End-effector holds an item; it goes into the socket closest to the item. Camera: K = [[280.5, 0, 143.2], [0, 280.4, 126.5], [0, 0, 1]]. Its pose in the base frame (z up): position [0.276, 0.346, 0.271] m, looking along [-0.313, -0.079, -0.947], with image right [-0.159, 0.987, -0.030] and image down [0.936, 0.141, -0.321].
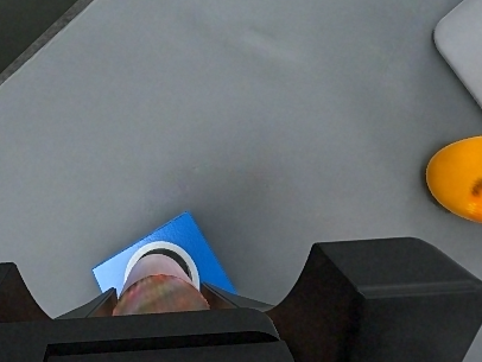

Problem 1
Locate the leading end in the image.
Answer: (156, 287)

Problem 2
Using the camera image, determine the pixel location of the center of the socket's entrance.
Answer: (161, 281)

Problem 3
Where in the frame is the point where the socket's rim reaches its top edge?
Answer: (161, 248)

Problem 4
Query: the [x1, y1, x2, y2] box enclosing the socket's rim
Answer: [130, 248, 192, 317]

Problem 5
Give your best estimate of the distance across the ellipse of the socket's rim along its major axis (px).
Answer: 70 px

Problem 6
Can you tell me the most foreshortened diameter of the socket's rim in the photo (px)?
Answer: 62 px

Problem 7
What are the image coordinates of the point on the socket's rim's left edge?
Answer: (130, 281)

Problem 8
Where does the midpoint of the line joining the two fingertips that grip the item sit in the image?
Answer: (156, 291)

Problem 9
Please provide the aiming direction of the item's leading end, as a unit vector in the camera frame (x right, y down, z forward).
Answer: [0.02, 0.33, 0.94]

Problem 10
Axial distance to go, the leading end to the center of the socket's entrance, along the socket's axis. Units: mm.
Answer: Unclear when looking along the axis: about 0 to 12 mm. A look from the side would help.

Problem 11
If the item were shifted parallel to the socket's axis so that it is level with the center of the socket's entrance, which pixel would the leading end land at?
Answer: (156, 286)

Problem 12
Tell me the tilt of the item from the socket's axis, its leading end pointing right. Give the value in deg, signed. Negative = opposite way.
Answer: -1

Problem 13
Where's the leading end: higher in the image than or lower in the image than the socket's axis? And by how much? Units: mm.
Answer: Lower, 3.1 mm

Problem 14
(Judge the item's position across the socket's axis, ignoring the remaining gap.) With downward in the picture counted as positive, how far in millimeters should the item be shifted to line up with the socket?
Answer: -3.1 mm

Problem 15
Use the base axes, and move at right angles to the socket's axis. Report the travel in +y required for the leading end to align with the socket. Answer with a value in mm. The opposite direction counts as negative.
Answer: 3.0

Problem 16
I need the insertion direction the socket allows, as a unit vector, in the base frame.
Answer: [0.00, 0.00, -1.00]

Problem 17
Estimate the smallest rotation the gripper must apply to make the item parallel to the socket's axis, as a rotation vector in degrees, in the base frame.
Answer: [0, 1, 0]

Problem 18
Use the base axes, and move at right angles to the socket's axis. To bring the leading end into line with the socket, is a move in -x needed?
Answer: Yes

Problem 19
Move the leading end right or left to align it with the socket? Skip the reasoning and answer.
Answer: Right

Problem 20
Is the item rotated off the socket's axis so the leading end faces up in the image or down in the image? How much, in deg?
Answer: Down, 1°

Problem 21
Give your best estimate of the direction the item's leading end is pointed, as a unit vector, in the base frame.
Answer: [0.02, -0.01, -1.00]
